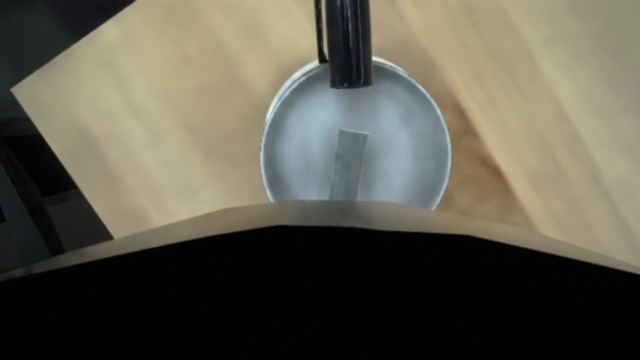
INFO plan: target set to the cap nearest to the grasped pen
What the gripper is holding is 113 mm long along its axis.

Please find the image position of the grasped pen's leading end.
x=353, y=131

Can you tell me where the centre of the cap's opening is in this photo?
x=351, y=87

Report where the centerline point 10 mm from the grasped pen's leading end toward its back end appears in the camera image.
x=348, y=164

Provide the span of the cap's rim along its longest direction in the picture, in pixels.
35

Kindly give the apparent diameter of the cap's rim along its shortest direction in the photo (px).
1

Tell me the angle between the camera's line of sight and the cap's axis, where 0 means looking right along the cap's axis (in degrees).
87.9

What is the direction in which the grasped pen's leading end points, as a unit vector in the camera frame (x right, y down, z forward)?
[0.15, -0.98, -0.16]

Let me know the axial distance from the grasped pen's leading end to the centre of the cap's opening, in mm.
12.9

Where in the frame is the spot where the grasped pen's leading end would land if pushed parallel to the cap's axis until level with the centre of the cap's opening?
x=351, y=87

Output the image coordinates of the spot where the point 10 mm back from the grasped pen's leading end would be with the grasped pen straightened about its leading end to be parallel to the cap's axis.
x=355, y=164

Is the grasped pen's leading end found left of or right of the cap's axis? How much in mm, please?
0.0 mm
